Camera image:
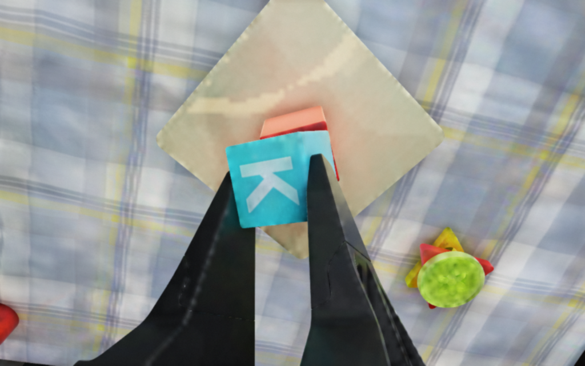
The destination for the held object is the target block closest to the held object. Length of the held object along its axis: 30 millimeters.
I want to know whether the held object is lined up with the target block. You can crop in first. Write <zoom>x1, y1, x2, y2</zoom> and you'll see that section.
<zoom>220, 70, 400, 250</zoom>
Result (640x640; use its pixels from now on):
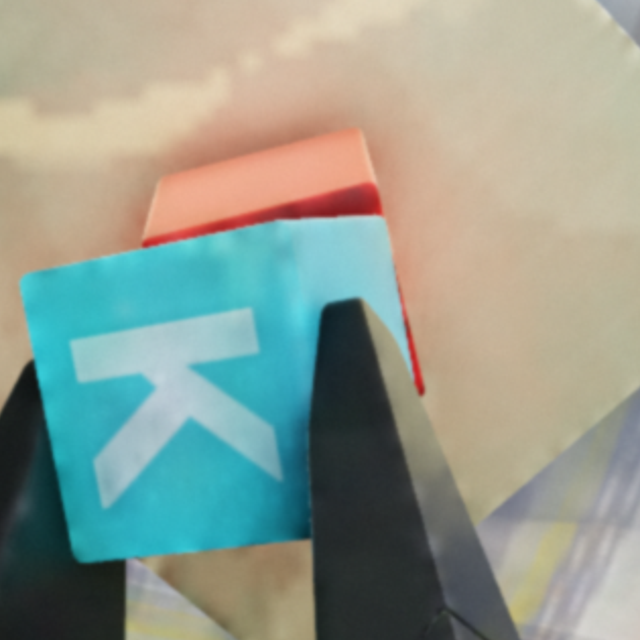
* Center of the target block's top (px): (286, 323)
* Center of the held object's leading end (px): (290, 363)
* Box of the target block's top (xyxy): [136, 179, 428, 454]
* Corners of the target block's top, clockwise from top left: (136, 242), (375, 179), (428, 399), (204, 454)
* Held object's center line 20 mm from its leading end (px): (218, 386)
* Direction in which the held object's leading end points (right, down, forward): [0.38, -0.14, 0.91]
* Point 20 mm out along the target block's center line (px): (288, 387)
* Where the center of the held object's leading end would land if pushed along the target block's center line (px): (288, 320)
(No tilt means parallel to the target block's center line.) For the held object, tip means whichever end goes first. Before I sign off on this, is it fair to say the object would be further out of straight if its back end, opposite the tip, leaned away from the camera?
No
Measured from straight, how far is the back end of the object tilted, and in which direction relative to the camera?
16°, toward the camera
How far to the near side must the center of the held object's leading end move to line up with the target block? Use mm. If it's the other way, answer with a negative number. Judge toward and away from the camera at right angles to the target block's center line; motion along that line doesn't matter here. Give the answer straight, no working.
-0.3
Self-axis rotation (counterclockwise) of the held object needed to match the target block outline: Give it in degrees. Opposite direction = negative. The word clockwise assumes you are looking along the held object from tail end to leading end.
1
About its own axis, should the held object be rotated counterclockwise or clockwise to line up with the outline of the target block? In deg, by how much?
1 degree counterclockwise
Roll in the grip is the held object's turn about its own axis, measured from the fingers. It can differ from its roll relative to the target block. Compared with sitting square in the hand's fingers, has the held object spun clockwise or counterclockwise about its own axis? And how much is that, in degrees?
1 degree clockwise
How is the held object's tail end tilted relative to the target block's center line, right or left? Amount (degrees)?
22 degrees left
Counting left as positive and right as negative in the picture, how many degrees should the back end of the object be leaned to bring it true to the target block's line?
-22°
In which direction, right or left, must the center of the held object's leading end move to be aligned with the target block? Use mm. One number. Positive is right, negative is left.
-0.3
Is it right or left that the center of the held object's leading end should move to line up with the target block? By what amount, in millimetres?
0.3 mm left
